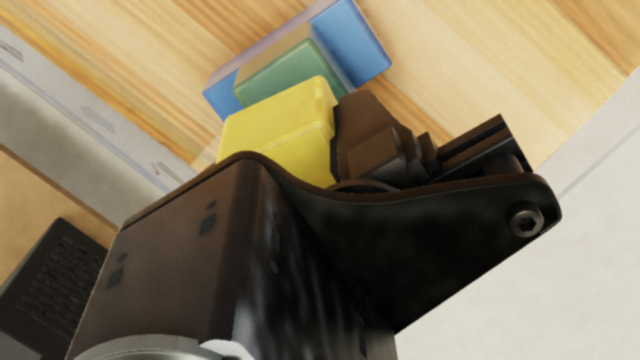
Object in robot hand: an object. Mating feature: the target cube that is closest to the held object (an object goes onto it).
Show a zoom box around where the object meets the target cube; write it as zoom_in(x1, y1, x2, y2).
zoom_in(110, 0, 430, 320)
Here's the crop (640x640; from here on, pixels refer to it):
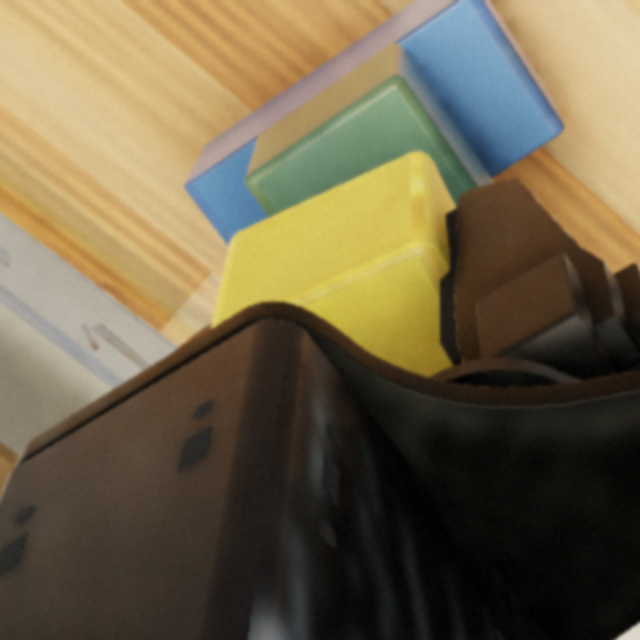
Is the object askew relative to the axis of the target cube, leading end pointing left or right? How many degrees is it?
0°
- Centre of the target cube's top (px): [376, 209]
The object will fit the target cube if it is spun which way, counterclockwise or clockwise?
counterclockwise
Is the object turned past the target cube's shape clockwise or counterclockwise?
clockwise
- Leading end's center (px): [375, 282]
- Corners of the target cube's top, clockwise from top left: [240, 182], [398, 72], [511, 236], [356, 336]
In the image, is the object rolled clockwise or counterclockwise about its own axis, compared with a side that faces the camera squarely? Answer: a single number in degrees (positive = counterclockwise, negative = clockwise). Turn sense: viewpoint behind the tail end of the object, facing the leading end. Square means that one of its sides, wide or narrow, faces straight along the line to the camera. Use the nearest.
28
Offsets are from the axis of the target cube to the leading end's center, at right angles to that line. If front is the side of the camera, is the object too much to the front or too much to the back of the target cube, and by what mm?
Too much to the back, 2.3 mm.
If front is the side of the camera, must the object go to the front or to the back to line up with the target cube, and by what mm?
To the front, 2.3 mm.
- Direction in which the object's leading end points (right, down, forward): [-0.02, -0.50, 0.87]
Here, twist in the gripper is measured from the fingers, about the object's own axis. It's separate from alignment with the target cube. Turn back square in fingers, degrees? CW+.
-7°
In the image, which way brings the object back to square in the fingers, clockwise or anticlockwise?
anticlockwise
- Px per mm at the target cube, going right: 6.6
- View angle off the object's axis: 27°
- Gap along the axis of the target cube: 2.73 cm
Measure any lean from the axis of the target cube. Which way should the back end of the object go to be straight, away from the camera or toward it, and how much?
Toward the camera, 8 degrees.
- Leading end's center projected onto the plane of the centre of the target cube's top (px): [375, 224]
